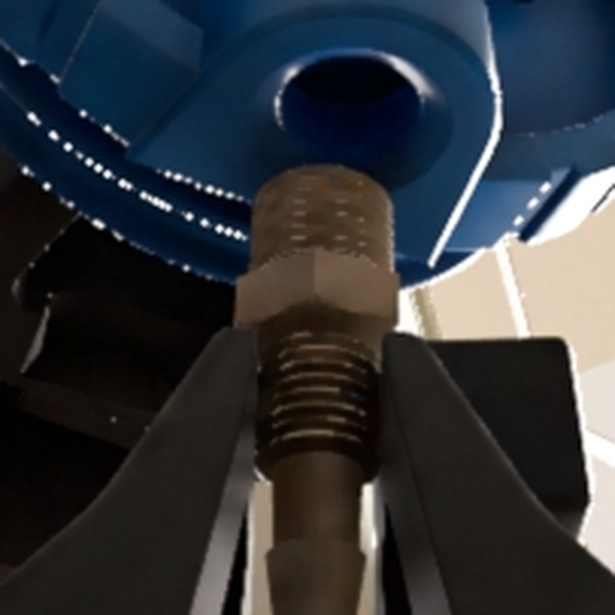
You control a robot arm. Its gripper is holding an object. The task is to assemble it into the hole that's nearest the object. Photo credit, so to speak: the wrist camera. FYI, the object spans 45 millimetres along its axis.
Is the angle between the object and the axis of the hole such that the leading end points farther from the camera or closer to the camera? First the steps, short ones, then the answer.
If it were straight, the object would be seen about 47° from end-on
It's seen about 50° from end-on
Its back end leans 50 - 47 = 3° farther from the camera, so its leading end points closer to the camera
So: closer
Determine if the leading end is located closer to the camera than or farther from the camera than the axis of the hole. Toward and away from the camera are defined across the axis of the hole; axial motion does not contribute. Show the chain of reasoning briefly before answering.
Leading end at (322, 206), hole at (349, 126)
Gap along the axis ≈ 1.7 mm
Pushed straight in, it lands at (322, 193)
Its miss has a component of 67.4 px farther from the camera
Scale that way ≈ 7.45 px/mm
Offset = 67.4 / 7.45 = 9.0 mm
So: farther
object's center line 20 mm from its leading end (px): (319, 381)
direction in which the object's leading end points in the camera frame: [0.03, -0.70, 0.71]
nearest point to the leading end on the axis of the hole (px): (349, 138)
